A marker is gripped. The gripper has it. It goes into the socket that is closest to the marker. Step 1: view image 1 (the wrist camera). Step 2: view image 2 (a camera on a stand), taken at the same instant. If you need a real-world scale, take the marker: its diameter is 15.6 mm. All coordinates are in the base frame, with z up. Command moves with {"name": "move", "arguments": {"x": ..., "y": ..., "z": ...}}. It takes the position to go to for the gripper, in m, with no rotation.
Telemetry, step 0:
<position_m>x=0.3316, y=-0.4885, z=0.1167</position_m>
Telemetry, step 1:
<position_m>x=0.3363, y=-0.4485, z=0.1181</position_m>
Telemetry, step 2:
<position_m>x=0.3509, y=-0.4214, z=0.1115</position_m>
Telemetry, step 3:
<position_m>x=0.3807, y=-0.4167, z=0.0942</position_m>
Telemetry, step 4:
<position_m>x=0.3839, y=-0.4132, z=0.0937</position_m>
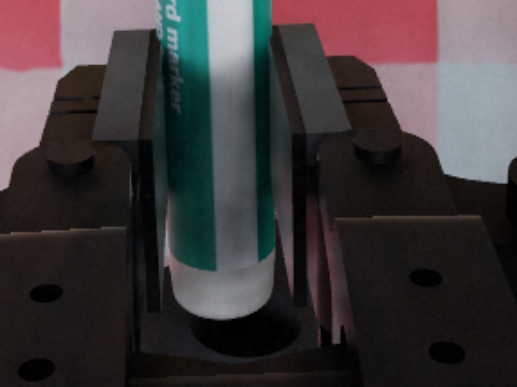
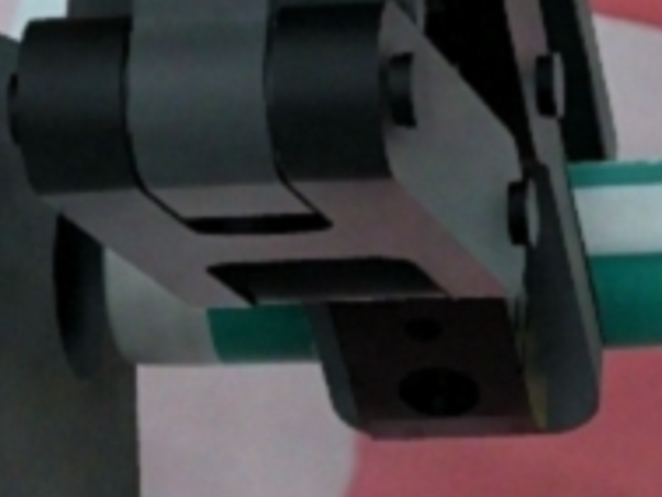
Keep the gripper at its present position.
{"name": "move", "arguments": {"x": 0.3839, "y": -0.4132, "z": 0.0937}}

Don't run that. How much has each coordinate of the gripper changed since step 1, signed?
x=0.0476, y=0.0353, z=-0.0244
